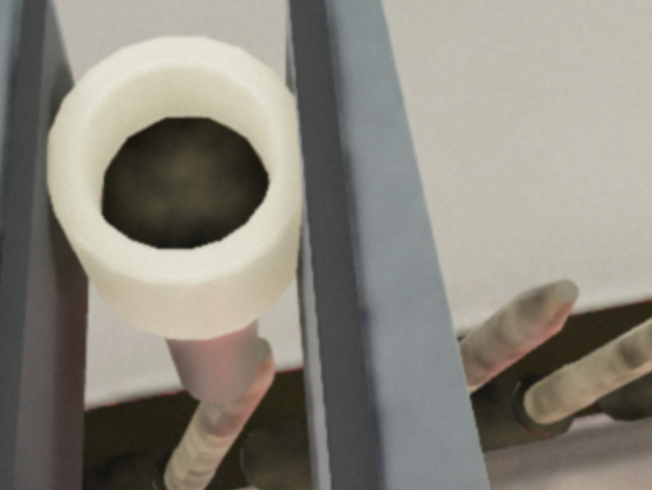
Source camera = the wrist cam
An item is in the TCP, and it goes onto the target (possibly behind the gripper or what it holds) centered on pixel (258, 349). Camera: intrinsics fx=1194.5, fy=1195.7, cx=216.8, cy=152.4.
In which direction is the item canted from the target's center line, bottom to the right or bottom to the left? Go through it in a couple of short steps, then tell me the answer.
Bottom at (217, 363)
50 mm back along its center line: (200, 273)
If it were straight, that would be at (264, 260)
The difference has a component of 63.2 px to the left
At about 9.16 px/mm, that's 63.2 / 9.16 = 6.9 mm
Its rear end leans asin(6.9 / 50) = 8° that way, so its bottom points to the right
=> Right

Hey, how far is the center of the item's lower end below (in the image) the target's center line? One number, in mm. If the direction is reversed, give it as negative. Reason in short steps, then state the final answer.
Bottom at (217, 363), target at (258, 349)
Gap along the axis ≈ 4.9 mm
Pushed straight on, it lands at (214, 370)
Its miss has a component of 22.1 px toward the bottom of the picture
Scale that way ≈ 6.52 px/mm
Offset = 22.1 / 6.52 = 3.4 mm
=> 3.4

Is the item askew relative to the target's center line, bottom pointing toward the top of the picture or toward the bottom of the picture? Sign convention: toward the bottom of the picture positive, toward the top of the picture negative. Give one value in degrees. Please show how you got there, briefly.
Bottom at (217, 363)
50 mm back along its center line: (200, 273)
If it were straight, that would be at (264, 260)
The difference has a component of 13.7 px toward the bottom of the picture
At about 8.85 px/mm, that's 13.7 / 8.85 = 1.5 mm
Its rear end leans asin(1.5 / 50) = 2° that way, so its bottom points toward the top of the picture
=> -2

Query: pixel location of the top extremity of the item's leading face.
(217, 322)

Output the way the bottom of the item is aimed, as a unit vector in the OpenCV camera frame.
[0.04, 0.36, 0.93]

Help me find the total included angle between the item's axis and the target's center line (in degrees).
8°
